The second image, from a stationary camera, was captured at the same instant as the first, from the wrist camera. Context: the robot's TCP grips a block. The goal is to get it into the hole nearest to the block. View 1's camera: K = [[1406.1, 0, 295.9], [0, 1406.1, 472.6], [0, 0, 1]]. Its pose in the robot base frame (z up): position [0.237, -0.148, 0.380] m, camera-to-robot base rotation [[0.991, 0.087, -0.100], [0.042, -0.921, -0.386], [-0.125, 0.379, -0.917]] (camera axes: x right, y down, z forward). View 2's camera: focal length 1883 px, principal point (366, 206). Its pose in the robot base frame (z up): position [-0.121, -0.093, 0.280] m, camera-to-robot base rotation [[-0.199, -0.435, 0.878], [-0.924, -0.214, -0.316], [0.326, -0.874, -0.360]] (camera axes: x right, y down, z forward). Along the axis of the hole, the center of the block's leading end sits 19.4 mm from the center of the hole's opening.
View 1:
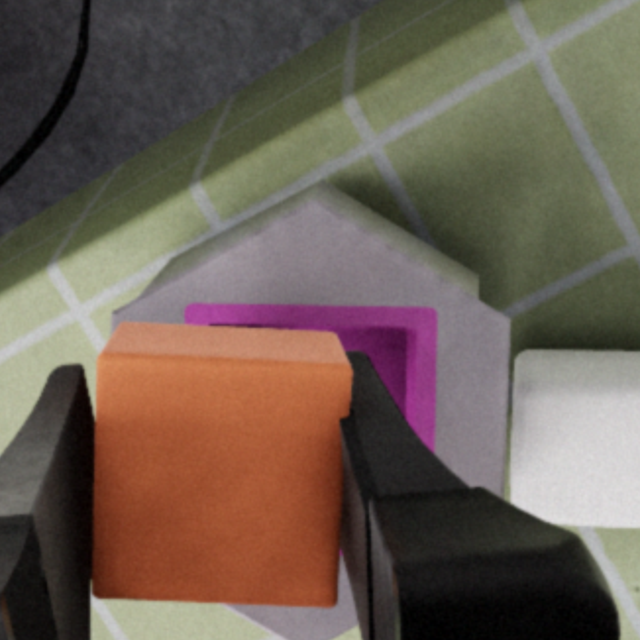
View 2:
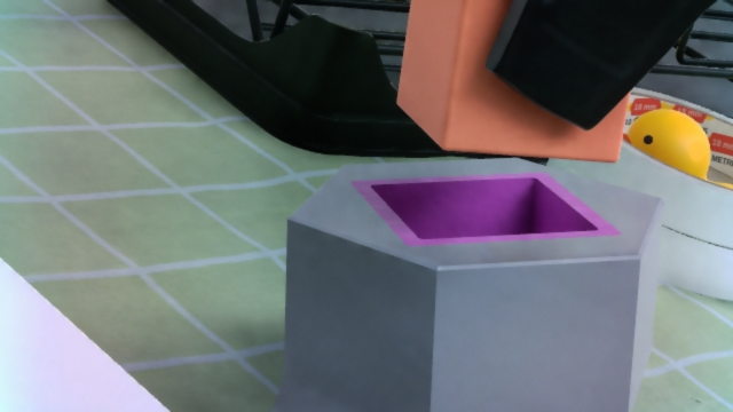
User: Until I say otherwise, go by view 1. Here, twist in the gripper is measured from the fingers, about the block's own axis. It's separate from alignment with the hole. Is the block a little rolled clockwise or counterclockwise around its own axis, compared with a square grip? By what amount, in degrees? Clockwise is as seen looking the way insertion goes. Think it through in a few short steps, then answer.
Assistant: Across its leading end, its midline runs from (115, 428) to (332, 437)
Square in the fingers, that would run from (116, 441) to (332, 424)
So it's rolled about 7° clockwise
Answer: Clockwise, 7°

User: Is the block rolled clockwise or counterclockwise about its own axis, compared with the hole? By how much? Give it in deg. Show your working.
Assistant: Across its leading end, its midline runs from (115, 428) to (332, 437)
Matched to the hole, that would run from (115, 431) to (332, 434)
So it's rolled about 2° clockwise
Answer: Clockwise, 2°

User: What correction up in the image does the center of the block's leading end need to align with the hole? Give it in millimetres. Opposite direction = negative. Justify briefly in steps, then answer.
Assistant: Leading end at (224, 433), hole at (310, 431)
Gap along the axis ≈ 19.4 mm
Pushed straight in, it lands at (225, 422)
Its miss has a component of 9.8 px up in the image
Scale that way ≈ 5.62 px/mm
Offset = 9.8 / 5.62 = 1.7 mm
Answer: -1.7

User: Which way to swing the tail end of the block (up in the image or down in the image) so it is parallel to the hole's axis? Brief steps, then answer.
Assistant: Leading end at (224, 433)
30 mm back along its center line: (221, 475)
If it were straight, that would be at (222, 454)
The difference has a component of 21.5 px down in the image
At about 6.98 px/mm, that's 21.5 / 6.98 = 3.1 mm
Its tail end leans asin(3.1 / 30) = 6° that way, so its leading end points up in the image
Answer: Up

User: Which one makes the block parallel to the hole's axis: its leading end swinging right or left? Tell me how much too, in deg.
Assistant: 0°

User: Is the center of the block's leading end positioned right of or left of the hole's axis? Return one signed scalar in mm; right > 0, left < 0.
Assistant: -15.0

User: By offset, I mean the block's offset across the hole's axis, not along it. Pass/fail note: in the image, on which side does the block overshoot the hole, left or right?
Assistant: Left
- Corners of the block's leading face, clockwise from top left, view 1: (118, 320), (338, 331), (325, 541), (113, 532)
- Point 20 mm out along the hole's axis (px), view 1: (316, 443)
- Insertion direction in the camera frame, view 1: [-0.04, -0.13, 0.99]
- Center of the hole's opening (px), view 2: (481, 206)
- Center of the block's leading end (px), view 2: (503, 134)
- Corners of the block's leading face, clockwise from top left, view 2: (394, 105), (558, 118), (619, 165), (441, 152)
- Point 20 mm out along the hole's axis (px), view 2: (486, 112)
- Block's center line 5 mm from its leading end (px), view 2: (507, 109)
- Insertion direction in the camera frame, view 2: [-0.03, 0.95, 0.29]
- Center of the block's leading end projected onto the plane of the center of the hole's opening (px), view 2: (498, 229)

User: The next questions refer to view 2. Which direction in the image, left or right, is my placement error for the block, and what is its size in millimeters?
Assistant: Right, 3.7 mm

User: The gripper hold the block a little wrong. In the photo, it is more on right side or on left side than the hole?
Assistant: Right side

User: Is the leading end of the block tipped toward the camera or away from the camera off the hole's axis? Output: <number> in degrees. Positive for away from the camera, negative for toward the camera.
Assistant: -2
